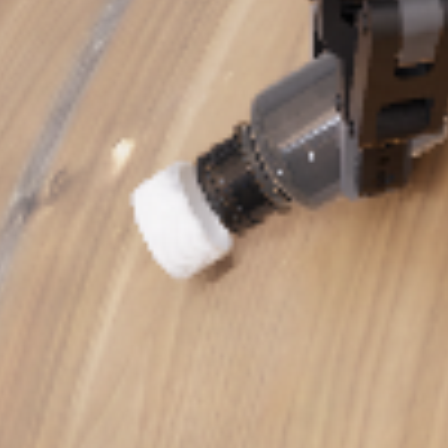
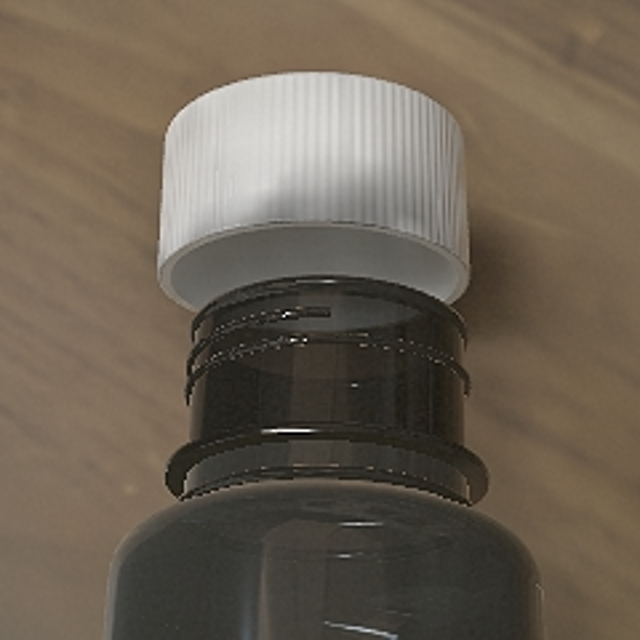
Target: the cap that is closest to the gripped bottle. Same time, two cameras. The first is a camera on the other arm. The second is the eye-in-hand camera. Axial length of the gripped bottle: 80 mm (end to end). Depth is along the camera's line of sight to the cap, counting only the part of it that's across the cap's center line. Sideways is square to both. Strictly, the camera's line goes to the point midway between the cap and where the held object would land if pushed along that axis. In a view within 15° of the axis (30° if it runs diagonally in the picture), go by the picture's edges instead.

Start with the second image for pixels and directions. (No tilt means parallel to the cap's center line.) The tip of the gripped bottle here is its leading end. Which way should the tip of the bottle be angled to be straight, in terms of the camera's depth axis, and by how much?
Toward the camera, 4°
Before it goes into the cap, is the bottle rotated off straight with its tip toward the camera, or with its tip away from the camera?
It's rotated with its tip away from the camera.
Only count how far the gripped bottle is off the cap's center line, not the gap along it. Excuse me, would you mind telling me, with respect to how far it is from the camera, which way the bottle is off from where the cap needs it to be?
Too far from the camera
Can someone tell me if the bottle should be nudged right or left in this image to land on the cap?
It should be nudged left.
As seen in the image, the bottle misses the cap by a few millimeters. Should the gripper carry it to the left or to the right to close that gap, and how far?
To the left, 1.8 mm
